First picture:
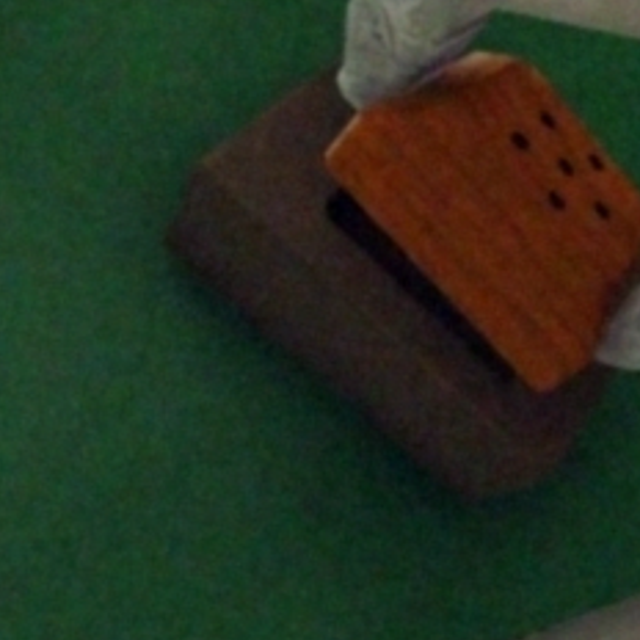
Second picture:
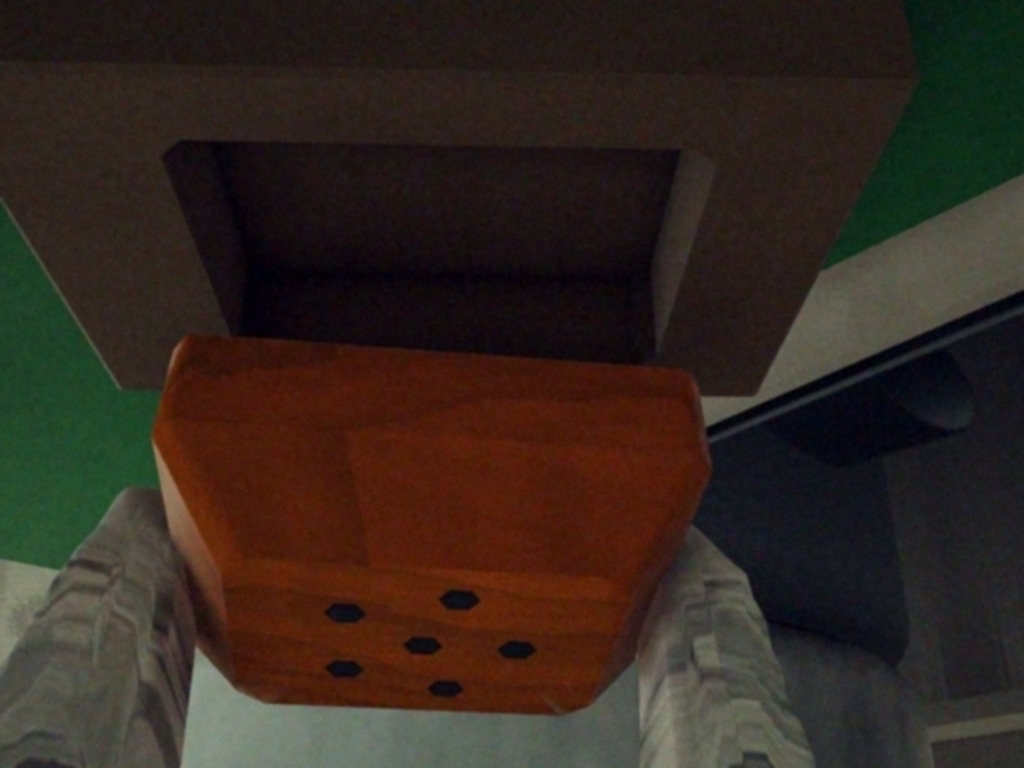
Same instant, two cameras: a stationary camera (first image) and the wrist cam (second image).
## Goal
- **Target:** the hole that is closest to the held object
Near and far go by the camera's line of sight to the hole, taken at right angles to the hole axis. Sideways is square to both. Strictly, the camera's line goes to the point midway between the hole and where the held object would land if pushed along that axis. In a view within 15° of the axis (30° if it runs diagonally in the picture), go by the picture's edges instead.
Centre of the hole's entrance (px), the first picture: (482, 240)
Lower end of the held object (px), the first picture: (486, 237)
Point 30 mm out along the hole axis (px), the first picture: (575, 164)
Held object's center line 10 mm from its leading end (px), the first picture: (526, 202)
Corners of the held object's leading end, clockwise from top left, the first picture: (315, 167), (445, 95), (613, 289), (534, 399)
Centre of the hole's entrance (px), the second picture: (445, 271)
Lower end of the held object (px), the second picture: (430, 466)
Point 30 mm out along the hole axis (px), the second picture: (436, 583)
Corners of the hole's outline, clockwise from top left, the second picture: (154, 139), (722, 149), (654, 365), (240, 360)
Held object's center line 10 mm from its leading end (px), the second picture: (426, 555)
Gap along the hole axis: 15.4 mm
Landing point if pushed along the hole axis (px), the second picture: (435, 326)
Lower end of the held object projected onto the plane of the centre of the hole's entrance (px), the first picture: (444, 272)
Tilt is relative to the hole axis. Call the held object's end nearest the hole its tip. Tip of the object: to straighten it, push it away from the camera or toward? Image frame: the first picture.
Away
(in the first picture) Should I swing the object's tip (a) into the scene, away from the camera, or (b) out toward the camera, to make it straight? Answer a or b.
a
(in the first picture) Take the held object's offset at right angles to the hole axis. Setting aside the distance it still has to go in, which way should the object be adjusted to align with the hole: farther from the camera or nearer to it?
Farther
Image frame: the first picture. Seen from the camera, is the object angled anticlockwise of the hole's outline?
No
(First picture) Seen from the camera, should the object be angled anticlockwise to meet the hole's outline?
Yes
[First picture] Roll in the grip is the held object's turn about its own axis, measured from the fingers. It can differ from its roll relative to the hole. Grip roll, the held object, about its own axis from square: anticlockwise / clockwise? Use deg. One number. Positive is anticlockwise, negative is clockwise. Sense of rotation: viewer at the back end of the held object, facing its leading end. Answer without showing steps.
-1
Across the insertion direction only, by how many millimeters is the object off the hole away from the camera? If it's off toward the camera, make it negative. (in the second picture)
+10.5 mm
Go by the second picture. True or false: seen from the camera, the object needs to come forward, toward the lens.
True
